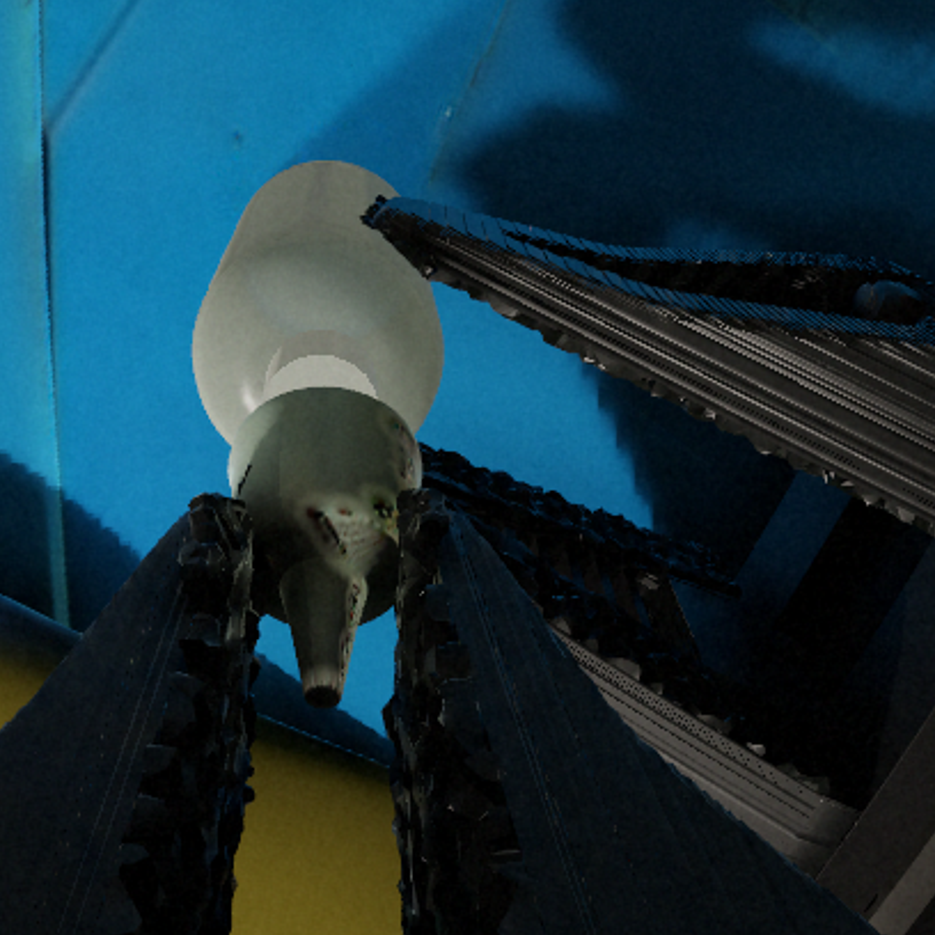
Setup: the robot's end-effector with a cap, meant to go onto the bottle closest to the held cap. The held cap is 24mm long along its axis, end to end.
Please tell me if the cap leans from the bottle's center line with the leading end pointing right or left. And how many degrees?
Left, 1 degree

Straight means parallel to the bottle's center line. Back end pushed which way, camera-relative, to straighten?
Toward the camera.

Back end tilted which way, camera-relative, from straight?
Away from the camera.

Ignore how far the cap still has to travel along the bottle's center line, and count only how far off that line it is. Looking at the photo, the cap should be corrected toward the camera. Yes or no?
No

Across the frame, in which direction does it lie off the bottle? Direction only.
right

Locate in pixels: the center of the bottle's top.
(320, 411)

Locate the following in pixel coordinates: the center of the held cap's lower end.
(325, 462)

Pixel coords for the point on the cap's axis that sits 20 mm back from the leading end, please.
(321, 653)

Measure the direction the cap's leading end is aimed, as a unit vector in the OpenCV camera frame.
[0.00, -0.45, 0.89]

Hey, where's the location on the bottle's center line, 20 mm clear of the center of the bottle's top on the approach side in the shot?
(315, 491)

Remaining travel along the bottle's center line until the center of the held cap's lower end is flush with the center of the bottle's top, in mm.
20.1 mm

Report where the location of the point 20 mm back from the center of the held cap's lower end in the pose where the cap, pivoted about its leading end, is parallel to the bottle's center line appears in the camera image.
(320, 570)

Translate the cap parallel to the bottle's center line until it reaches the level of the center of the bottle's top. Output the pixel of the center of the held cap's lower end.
(328, 385)

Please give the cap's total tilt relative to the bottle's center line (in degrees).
20 degrees
